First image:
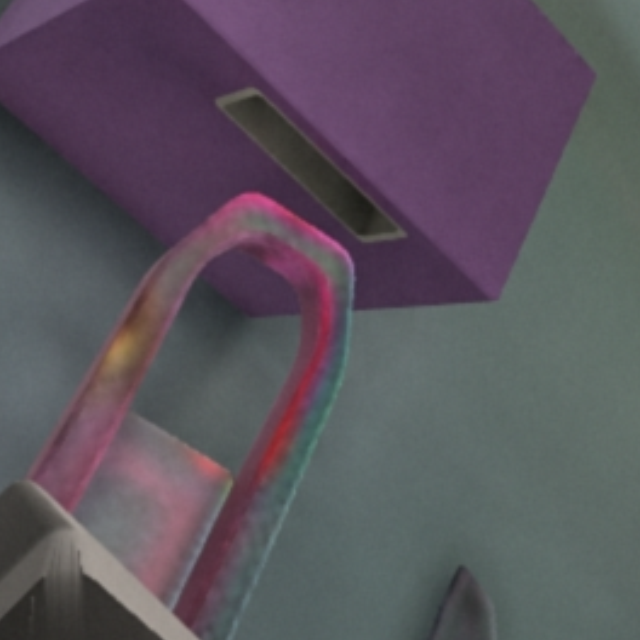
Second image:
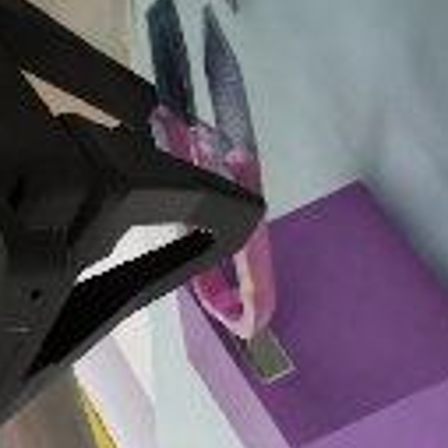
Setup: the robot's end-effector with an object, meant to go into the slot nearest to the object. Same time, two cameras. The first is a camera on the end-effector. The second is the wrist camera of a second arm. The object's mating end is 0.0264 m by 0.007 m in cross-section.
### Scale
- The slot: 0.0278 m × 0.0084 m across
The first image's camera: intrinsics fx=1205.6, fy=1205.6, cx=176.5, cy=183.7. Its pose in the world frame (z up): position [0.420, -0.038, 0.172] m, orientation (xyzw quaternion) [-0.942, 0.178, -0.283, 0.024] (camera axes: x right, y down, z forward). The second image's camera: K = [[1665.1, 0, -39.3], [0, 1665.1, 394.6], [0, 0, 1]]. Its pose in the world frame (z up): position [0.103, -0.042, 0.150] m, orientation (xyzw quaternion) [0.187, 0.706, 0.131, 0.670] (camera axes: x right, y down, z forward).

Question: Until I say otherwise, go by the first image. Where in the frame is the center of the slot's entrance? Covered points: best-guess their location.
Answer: [311, 169]
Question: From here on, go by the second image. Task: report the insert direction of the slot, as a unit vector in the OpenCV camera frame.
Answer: [0.21, 0.55, 0.81]
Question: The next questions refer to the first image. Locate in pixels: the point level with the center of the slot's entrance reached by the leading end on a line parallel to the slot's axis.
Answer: [328, 163]
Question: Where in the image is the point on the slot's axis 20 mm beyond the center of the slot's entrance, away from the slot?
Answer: [243, 293]
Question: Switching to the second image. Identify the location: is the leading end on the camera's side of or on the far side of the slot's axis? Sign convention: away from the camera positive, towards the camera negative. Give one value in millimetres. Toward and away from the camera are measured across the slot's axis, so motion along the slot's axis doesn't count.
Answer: -2
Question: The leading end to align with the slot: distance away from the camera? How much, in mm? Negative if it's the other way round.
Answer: +2
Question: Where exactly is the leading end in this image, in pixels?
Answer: [235, 317]
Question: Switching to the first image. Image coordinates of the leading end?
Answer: [293, 227]
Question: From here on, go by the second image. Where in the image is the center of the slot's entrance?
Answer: [250, 334]
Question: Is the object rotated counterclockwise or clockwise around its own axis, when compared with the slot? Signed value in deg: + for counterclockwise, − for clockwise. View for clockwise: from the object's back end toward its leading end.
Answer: +16
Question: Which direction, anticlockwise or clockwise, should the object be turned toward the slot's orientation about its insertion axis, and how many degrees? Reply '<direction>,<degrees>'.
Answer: clockwise,16
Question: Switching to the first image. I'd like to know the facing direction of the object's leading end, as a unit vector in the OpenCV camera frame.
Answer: [0.45, -0.78, 0.44]
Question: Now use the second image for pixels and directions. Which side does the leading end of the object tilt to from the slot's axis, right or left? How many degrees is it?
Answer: 2° right
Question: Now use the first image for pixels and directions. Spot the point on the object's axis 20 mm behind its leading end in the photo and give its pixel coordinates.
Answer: [224, 363]
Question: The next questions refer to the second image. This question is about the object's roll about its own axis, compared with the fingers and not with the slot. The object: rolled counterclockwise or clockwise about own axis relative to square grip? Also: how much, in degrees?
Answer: 12° counterclockwise
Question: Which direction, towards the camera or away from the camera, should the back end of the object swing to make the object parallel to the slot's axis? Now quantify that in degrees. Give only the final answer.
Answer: 1° towards
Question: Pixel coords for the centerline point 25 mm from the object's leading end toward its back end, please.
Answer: [224, 254]
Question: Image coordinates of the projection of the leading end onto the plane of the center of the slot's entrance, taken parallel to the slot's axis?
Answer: [238, 341]
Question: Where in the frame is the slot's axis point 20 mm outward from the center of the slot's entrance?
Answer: [245, 286]
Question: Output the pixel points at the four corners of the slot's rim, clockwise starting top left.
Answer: [210, 303], [239, 289], [292, 366], [261, 380]
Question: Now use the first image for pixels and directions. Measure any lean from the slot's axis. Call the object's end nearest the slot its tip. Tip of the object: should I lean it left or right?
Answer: Right.
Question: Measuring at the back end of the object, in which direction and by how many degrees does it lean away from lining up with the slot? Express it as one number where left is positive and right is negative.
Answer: -2°
